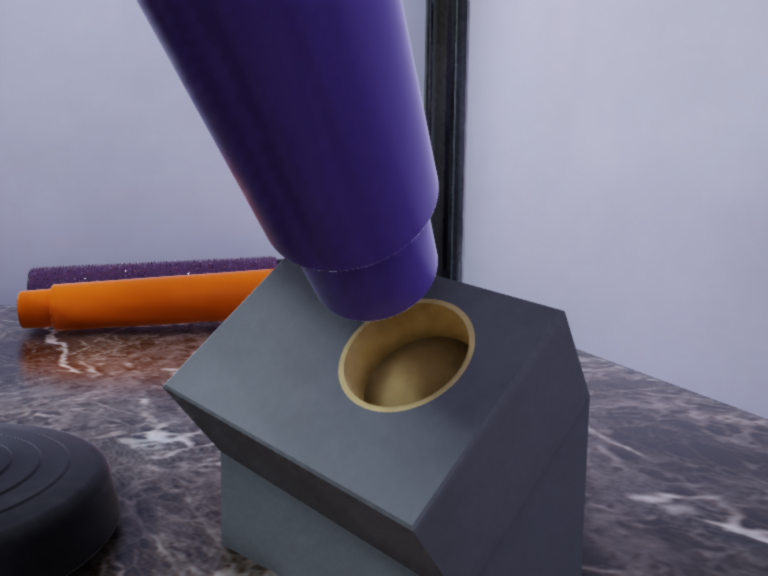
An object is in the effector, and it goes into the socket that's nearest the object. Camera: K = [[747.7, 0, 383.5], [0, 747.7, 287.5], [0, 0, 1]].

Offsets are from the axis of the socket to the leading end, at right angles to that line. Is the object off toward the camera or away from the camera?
away from the camera
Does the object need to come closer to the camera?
Yes.
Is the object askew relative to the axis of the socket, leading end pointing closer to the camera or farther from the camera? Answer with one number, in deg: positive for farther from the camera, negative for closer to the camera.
13
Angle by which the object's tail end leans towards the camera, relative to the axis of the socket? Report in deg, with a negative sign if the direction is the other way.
13
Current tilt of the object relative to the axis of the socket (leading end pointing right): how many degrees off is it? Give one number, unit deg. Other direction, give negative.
-4
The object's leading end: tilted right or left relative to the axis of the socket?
left
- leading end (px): [375, 270]
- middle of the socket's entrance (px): [405, 352]
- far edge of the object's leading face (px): [354, 228]
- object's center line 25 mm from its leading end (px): [343, 181]
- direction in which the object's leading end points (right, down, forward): [0.21, 0.57, 0.79]
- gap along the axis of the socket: 16 mm
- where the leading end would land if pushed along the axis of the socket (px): [403, 325]
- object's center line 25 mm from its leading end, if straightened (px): [323, 169]
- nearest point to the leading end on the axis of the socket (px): [376, 297]
